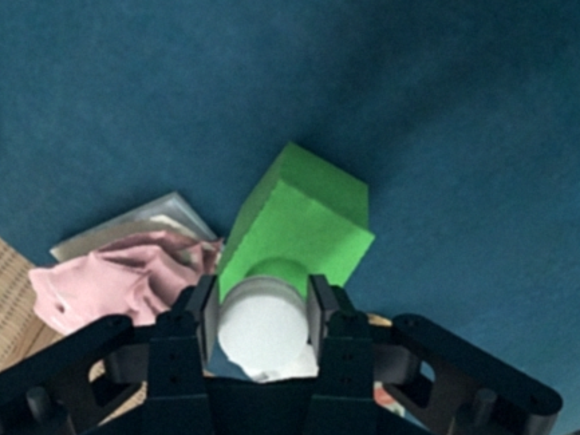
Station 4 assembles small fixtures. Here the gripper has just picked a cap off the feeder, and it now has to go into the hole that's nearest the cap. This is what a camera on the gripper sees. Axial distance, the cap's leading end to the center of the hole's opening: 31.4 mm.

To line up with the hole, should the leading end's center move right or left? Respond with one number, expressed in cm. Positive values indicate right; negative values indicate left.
0.75

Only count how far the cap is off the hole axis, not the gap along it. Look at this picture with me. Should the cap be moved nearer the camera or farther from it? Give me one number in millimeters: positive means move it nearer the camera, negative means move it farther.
-2.4 mm

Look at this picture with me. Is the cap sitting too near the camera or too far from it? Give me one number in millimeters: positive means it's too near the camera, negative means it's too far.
+2.4 mm
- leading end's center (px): (263, 314)
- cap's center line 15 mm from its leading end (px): (263, 330)
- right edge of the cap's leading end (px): (306, 312)
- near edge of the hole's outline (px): (276, 255)
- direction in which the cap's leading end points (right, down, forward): [0.03, -0.09, 1.00]
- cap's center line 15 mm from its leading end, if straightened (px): (263, 330)
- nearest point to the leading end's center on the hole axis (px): (280, 318)
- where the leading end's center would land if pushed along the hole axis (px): (263, 288)
